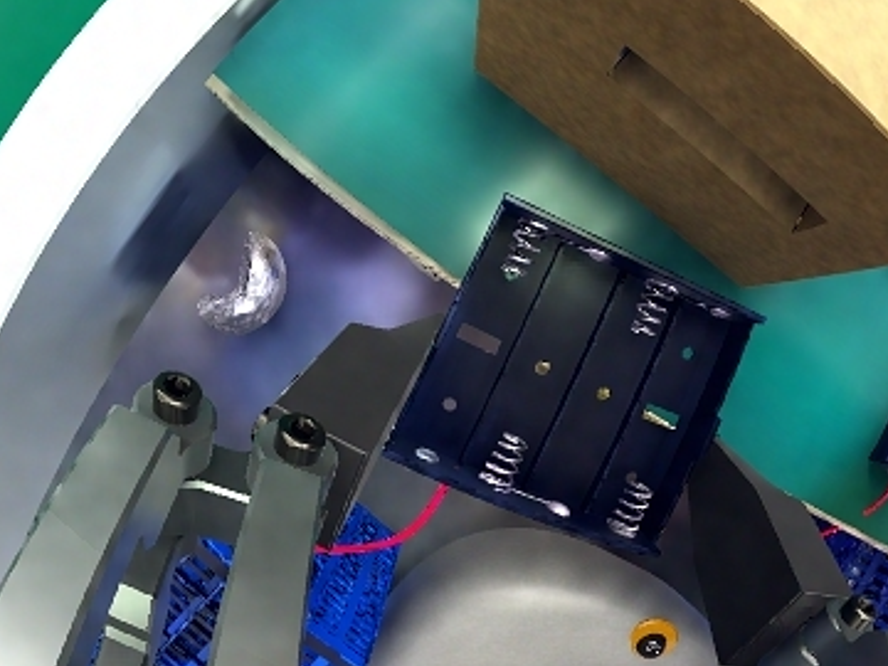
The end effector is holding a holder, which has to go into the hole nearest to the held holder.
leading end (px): [635, 259]
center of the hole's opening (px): [718, 145]
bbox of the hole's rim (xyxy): [606, 44, 829, 233]
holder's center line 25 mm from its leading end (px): [588, 366]
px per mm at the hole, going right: 4.2
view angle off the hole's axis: 59 deg
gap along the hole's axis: 35 mm
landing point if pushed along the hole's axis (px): [716, 145]
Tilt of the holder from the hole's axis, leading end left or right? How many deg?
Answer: 13 deg left
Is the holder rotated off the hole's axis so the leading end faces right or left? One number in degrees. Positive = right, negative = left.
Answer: -13
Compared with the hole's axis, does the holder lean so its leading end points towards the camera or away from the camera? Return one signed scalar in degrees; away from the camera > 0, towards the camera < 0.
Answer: -4
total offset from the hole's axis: 1 mm
